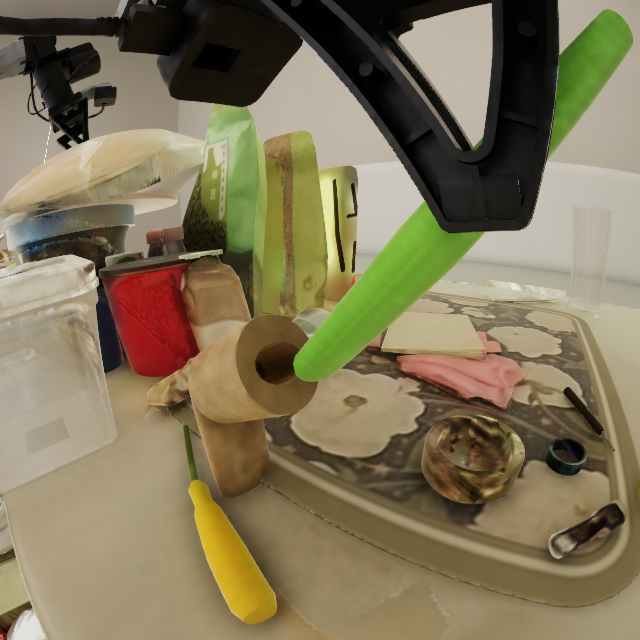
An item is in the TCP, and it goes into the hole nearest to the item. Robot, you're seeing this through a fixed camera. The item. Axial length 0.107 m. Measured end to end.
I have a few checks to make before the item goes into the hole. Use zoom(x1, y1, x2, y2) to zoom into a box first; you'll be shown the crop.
zoom(230, 150, 580, 500)
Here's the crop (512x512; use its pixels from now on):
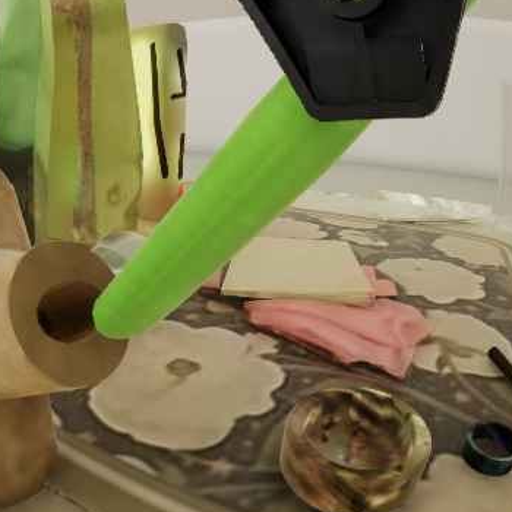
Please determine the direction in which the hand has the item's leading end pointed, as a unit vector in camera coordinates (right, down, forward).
[-0.49, 0.58, 0.65]
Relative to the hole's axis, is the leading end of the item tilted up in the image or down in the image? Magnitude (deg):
Down, 18°
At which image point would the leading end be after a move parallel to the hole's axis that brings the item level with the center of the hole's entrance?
[94, 327]
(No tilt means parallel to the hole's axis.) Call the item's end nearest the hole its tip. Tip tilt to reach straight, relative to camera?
5° toward the camera.
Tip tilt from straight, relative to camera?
5° away from the camera.
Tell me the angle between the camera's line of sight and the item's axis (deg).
42°
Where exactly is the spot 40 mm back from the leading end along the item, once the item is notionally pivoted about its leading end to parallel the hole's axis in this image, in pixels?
[308, 253]
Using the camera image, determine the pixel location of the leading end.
[119, 319]
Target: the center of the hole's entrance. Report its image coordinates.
[74, 311]
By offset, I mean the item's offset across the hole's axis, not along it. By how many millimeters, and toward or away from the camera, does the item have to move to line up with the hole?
3.6 mm toward the camera.
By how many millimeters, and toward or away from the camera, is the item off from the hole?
3.6 mm away from the camera.
